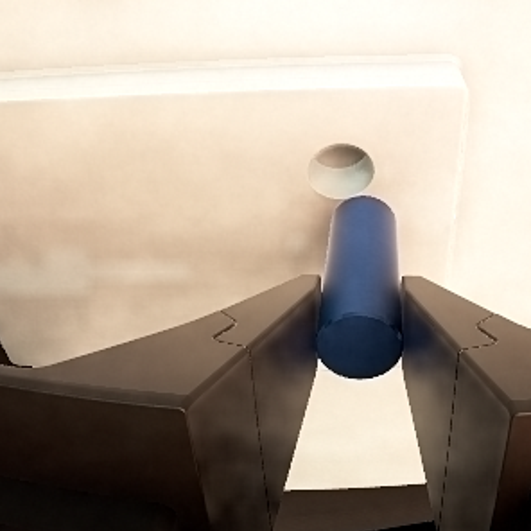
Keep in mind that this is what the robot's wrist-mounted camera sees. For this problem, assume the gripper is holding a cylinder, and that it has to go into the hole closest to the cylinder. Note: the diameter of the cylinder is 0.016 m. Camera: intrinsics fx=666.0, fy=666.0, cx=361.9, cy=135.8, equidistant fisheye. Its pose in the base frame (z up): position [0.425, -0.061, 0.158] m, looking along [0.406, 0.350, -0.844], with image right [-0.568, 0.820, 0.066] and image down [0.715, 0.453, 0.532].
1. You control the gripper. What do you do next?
Swing the cylinder's back end 4.0 degrees to the right and 12.3 degrees away from the viewer, pivoting on its leading end. Shift the cylinder 5 mm to the left and 8 mm toward the viewer. Then push it straight in.
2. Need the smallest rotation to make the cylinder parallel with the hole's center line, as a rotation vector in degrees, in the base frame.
[-11, 7, 0]
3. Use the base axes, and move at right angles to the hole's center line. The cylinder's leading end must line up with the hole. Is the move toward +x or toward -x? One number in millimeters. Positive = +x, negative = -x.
-3
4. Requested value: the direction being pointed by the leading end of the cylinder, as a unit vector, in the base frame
[0.12, 0.19, -0.97]
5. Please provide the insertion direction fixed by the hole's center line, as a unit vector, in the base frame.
[0.00, 0.00, -1.00]
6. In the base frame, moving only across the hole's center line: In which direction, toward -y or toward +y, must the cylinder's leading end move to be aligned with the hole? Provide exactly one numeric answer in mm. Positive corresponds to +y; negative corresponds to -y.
-9
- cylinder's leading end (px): [363, 224]
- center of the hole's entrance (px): [340, 172]
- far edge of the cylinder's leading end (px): [365, 252]
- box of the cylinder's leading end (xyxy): [331, 194, 396, 252]
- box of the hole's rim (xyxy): [307, 144, 373, 198]
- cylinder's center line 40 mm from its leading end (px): [360, 319]
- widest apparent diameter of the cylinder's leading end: 65 px
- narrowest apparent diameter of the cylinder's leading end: 57 px
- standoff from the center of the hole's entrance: 12 mm
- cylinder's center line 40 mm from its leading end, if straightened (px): [377, 349]
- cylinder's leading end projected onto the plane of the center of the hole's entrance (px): [360, 195]
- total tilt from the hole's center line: 12.9 degrees
